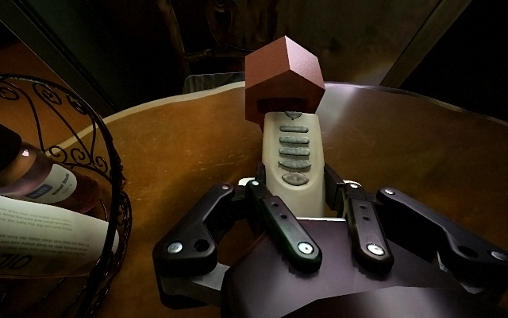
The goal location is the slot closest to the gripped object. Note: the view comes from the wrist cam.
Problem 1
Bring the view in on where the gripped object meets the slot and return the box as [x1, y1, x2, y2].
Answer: [190, 30, 380, 220]
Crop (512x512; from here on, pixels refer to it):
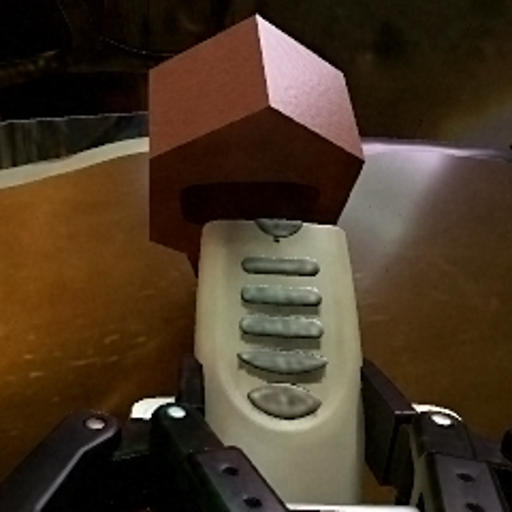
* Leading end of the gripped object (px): (270, 236)
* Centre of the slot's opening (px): (248, 205)
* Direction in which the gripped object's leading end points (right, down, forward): [0.04, -0.92, 0.39]
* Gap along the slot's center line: 19.2 mm
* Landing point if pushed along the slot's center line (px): (265, 194)
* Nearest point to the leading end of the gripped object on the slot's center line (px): (252, 247)

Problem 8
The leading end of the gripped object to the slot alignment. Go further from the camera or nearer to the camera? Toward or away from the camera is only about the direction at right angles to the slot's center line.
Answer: Further

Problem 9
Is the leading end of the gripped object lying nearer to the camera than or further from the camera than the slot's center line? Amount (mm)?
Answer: Nearer, 4.4 mm

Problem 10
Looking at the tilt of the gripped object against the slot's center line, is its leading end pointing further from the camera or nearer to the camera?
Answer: Nearer

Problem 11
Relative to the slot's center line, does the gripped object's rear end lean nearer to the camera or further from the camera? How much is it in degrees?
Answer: Further, 4 degrees

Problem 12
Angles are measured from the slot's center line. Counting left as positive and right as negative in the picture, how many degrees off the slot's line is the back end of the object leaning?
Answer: 5°

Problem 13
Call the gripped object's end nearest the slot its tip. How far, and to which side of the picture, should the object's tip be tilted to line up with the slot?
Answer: 5° to the left
